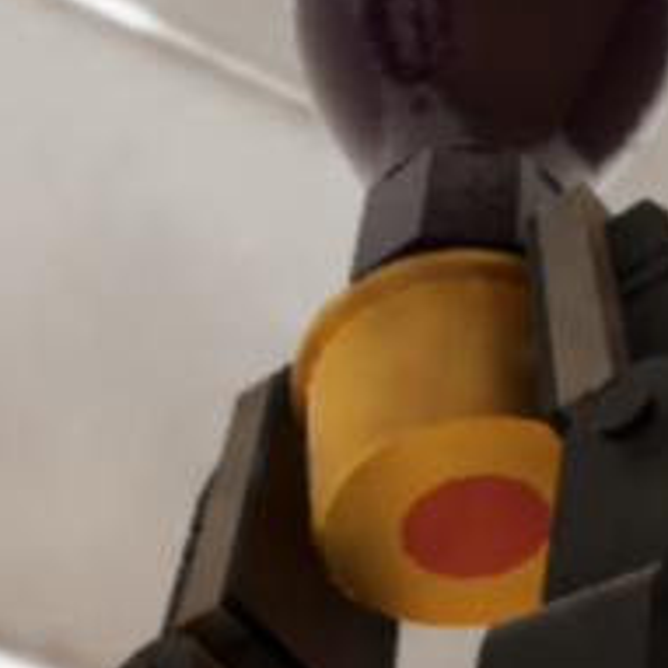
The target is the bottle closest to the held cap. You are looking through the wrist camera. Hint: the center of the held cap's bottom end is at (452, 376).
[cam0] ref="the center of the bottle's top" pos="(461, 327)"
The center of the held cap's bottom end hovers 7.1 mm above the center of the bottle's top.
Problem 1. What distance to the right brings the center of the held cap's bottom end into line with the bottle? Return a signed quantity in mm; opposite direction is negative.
0.4

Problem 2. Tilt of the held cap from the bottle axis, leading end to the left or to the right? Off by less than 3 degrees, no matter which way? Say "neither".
left

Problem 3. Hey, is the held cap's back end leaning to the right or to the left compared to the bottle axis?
right

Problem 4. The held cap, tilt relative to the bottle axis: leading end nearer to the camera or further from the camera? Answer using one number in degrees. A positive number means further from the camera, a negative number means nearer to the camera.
2
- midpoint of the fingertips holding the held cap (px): (463, 383)
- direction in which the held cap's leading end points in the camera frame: [-0.10, -0.55, 0.83]
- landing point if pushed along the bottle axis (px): (457, 328)
